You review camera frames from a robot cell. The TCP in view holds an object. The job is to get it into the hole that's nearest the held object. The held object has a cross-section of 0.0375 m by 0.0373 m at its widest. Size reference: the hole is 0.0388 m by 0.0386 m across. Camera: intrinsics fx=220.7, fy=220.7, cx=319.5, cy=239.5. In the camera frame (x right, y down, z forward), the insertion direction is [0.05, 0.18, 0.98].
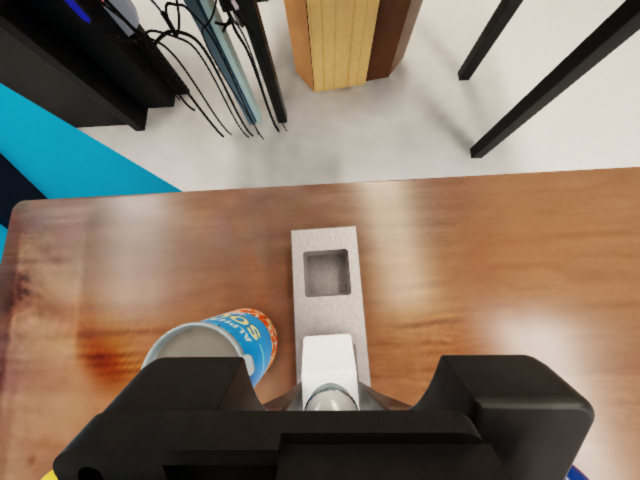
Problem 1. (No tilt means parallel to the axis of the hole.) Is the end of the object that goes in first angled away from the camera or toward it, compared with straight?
toward
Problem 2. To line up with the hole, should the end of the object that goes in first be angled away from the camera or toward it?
away
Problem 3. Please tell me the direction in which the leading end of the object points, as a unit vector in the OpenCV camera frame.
[0.02, 0.11, 0.99]
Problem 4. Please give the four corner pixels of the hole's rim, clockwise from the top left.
(307, 345), (355, 342), (360, 396), (309, 398)
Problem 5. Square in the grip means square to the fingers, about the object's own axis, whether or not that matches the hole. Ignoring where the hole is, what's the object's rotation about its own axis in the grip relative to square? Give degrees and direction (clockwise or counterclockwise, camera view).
3° counterclockwise
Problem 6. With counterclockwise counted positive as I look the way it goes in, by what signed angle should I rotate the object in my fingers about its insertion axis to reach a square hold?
-3°
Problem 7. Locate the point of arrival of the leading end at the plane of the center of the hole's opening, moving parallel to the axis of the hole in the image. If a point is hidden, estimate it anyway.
(328, 357)
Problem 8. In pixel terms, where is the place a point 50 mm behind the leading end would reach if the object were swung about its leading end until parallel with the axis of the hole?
(327, 390)
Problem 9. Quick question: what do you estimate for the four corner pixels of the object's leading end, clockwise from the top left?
(303, 336), (350, 333), (354, 382), (306, 385)
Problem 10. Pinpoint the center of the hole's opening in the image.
(333, 370)
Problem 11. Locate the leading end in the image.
(328, 359)
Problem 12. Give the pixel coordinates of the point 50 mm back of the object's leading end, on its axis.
(330, 397)
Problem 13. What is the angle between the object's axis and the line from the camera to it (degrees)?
22°
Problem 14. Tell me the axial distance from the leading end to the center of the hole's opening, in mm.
3.2 mm
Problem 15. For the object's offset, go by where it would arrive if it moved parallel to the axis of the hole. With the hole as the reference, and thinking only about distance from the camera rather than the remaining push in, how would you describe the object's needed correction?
Further from the camera
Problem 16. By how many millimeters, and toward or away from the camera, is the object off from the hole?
8.9 mm toward the camera.
